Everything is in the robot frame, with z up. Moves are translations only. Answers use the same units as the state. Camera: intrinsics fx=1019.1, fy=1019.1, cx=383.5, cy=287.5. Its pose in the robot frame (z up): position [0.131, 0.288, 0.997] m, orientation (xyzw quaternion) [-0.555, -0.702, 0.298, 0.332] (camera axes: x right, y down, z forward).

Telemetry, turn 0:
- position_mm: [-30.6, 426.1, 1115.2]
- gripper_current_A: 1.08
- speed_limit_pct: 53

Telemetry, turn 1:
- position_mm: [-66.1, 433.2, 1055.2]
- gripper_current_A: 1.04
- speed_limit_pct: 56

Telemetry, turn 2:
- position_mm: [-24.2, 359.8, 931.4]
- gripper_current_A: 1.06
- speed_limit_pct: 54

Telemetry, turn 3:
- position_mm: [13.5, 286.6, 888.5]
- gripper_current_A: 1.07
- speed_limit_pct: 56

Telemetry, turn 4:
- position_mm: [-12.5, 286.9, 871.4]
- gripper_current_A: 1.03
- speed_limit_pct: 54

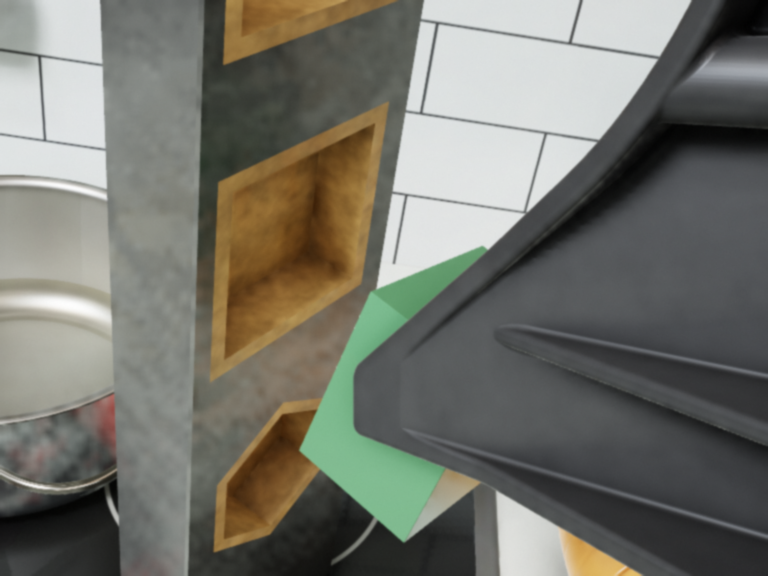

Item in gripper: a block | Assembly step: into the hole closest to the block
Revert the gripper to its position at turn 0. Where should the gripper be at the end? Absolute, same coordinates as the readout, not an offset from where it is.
[-30.6, 426.1, 1115.2]
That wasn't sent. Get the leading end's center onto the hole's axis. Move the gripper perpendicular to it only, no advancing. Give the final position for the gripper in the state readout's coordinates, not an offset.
[-14.1, 287.8, 880.5]
